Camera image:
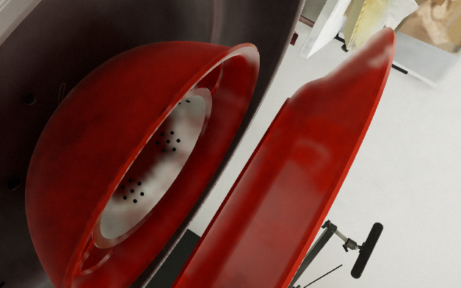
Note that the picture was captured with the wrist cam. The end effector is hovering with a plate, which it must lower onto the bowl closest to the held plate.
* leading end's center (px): (223, 203)
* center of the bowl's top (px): (182, 181)
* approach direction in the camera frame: [-0.85, -0.51, 0.15]
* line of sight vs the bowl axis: 78 deg
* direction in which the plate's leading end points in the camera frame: [-0.85, -0.52, 0.08]
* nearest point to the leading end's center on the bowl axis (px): (217, 204)
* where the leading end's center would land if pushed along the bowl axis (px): (193, 183)
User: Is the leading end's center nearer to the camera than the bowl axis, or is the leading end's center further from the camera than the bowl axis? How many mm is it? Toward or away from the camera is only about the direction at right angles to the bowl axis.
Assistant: Can't tell exactly from this view: somewhere between 20.0 mm further and 31.0 mm further. A closer look or another angle would help.
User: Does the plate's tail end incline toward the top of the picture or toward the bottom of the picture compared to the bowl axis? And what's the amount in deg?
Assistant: up, 1 deg
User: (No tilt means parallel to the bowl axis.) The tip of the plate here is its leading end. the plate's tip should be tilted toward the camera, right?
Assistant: no
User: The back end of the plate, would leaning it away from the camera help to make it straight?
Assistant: No
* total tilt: 4 deg
